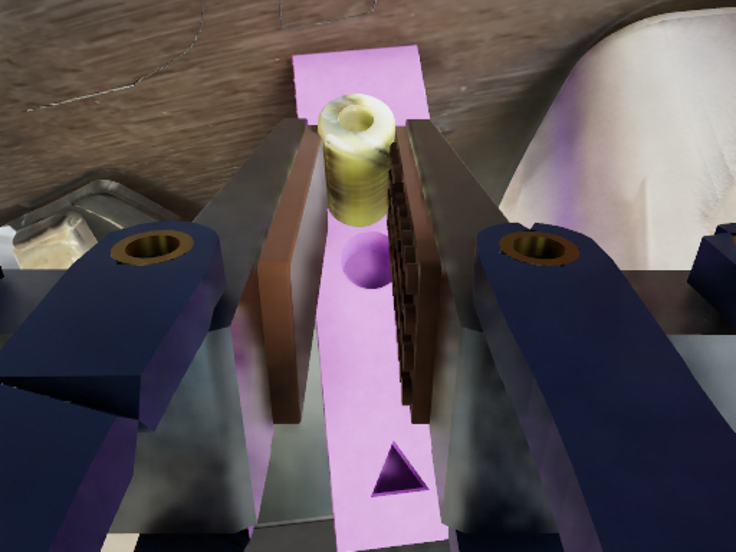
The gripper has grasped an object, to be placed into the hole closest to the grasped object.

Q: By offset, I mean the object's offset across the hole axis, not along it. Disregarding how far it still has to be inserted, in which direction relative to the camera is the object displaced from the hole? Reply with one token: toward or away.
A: toward
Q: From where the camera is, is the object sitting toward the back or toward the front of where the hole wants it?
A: front
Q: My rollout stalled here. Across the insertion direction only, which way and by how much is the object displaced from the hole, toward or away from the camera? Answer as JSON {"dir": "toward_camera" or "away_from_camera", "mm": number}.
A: {"dir": "toward_camera", "mm": 1.9}
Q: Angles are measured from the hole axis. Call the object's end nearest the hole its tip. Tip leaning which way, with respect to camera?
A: Toward the camera.
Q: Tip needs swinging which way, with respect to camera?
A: Away from the camera.
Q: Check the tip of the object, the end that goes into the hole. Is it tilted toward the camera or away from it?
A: Toward the camera
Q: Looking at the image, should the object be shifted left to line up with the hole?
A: No
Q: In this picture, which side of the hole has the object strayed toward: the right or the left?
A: It has strayed toward the left.
